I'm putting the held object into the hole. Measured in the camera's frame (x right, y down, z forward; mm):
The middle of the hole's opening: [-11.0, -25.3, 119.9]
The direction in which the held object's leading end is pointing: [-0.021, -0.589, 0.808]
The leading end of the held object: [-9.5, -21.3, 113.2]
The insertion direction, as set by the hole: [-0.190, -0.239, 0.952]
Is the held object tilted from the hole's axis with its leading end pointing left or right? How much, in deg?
right, 9 deg
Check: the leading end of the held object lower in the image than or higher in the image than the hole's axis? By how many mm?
lower, 2.2 mm
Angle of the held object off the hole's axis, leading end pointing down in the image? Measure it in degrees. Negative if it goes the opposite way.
-22
